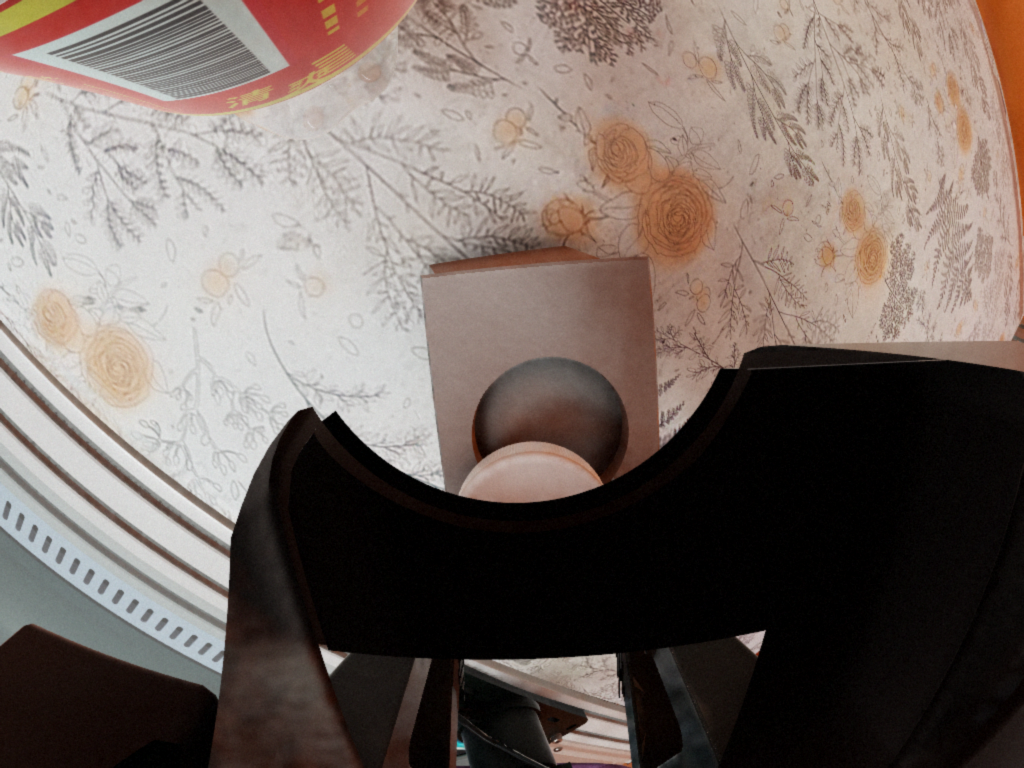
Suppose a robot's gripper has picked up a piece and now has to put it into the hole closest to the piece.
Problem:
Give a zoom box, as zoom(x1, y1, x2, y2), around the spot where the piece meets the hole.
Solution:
zoom(280, 260, 690, 670)
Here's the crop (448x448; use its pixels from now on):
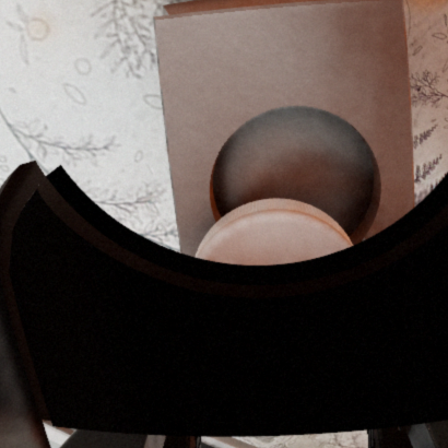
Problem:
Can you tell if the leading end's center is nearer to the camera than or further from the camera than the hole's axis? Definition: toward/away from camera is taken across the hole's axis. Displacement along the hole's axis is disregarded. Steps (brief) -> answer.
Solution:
Leading end at [276, 281], hole at [296, 192]
Gap along the axis ≈ 10.1 mm
Pushed straight in, it lands at [275, 264]
Its miss has a component of 68.6 px further from the camera
Scale that way ≈ 3.81 px/mm
Offset = 68.6 / 3.81 = 18.0 mm
So: further
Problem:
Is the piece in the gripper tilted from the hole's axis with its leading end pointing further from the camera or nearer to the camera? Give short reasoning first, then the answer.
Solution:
If it were straight, the piece would be seen about 25° from end-on
It's seen about 16° from end-on
Its tail end leans 25 - 16 = 9° nearer to the camera, so its leading end points further from the camera
So: further
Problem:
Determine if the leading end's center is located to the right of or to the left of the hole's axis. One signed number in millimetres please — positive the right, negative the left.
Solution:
-7.6
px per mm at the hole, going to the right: 4.1
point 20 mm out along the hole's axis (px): [302, 217]
